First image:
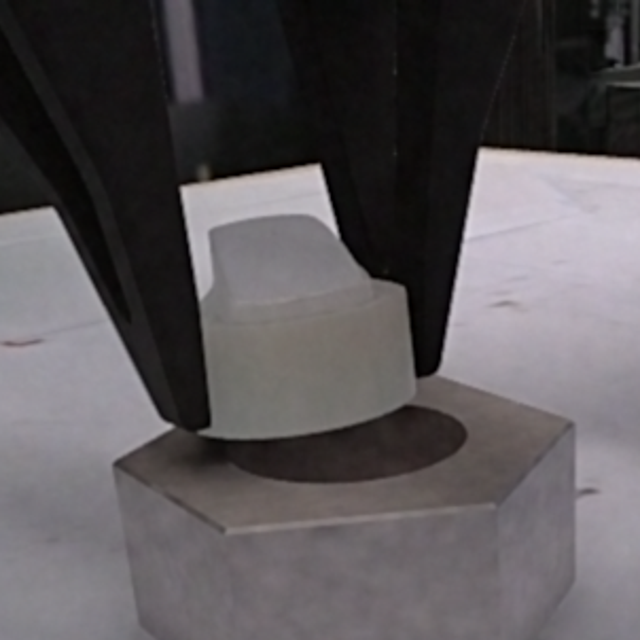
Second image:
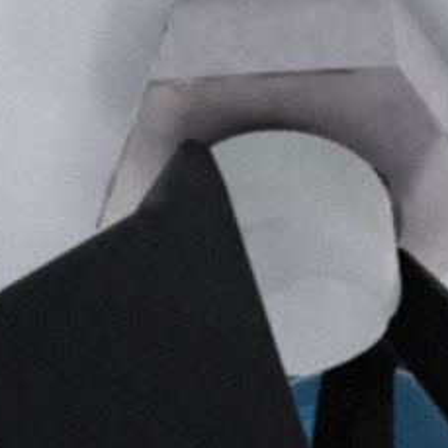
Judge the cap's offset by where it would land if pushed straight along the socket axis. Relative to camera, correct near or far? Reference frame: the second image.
Far

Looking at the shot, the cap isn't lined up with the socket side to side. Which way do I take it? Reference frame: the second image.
Right

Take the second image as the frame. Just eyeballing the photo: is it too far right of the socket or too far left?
It's too far left.

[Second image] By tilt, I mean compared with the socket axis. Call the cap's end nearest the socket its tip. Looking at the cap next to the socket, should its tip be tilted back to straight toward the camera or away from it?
Its tip should be tilted back toward the camera.
